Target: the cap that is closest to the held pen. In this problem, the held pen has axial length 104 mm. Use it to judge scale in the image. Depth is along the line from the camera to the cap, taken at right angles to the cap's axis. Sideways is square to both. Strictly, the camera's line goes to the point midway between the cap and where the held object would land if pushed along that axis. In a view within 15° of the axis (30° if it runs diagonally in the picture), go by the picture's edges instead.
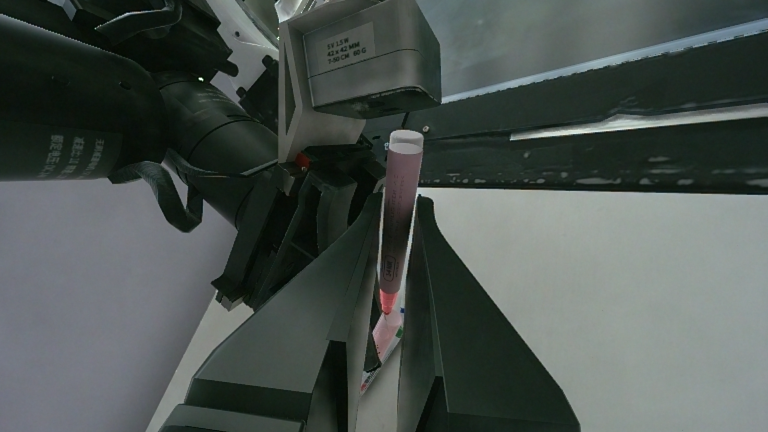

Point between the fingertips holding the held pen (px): (397, 226)
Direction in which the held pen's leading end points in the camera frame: [-0.06, 0.81, 0.58]
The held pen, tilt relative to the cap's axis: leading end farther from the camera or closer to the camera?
Farther
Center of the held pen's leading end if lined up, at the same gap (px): (392, 316)
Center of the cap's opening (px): (392, 317)
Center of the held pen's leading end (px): (386, 314)
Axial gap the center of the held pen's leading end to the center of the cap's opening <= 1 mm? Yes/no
Yes
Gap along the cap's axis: 0.8 mm
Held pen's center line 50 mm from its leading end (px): (393, 253)
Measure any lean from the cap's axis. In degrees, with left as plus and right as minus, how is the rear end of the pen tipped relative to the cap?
+11°
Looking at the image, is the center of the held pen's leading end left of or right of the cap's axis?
Left
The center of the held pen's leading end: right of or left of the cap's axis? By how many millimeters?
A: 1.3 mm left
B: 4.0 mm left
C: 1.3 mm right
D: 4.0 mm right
B
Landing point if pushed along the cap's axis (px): (385, 315)
